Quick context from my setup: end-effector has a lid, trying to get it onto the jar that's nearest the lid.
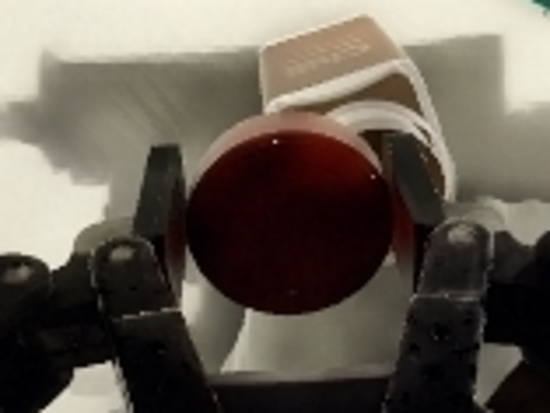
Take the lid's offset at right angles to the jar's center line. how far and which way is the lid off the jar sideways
20 mm left
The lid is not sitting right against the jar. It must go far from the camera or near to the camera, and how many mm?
Far from the camera, by 6 mm.
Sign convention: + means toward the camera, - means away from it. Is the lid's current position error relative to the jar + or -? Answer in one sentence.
The error is +.
